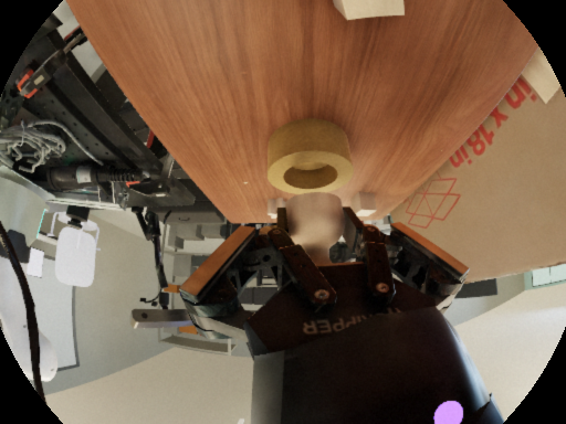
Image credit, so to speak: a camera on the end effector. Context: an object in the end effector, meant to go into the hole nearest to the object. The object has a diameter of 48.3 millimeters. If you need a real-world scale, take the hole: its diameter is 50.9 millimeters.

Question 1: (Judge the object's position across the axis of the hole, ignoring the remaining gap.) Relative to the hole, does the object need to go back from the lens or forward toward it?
Back from the lens, 12.4 mm.

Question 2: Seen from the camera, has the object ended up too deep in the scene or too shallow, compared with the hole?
Too shallow

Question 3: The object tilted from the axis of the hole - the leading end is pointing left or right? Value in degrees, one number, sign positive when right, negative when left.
0
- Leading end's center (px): x=313, y=204
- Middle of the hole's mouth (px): x=310, y=177
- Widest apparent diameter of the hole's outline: 54 px
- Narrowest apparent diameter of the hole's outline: 27 px
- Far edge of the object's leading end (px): x=313, y=213
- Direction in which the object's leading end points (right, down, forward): [-0.01, -0.94, 0.34]
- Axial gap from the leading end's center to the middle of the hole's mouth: 32.2 mm
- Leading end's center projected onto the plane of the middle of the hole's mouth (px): x=310, y=170
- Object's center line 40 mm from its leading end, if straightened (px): x=315, y=252
